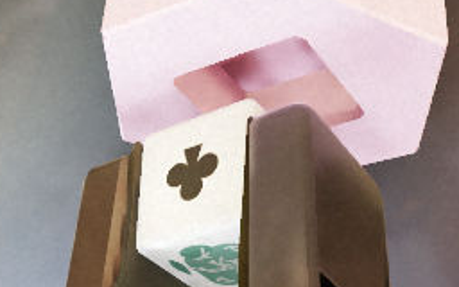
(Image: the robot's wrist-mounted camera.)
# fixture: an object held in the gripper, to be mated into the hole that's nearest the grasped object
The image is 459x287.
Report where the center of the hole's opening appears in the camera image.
(269, 98)
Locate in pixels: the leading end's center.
(231, 146)
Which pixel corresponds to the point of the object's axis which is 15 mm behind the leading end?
(228, 257)
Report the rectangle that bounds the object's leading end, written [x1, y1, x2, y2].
[138, 91, 322, 192]
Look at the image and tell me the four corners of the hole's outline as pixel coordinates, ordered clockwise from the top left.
(166, 77), (300, 33), (369, 117), (242, 151)
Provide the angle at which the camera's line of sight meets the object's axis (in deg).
57°
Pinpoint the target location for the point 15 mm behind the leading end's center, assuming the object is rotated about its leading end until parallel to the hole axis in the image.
(224, 257)
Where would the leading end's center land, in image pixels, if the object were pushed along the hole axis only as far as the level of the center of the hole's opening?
(234, 104)
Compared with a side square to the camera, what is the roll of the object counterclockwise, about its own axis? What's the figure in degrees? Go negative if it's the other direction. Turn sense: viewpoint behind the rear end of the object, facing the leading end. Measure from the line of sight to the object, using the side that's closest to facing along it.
33
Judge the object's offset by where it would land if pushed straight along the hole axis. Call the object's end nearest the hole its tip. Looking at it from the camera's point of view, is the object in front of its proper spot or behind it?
behind
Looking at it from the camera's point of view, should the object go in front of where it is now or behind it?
front
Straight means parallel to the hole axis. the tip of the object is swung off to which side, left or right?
left
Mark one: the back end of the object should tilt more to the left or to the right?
left
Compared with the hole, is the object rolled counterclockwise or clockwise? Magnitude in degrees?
counterclockwise, 2°
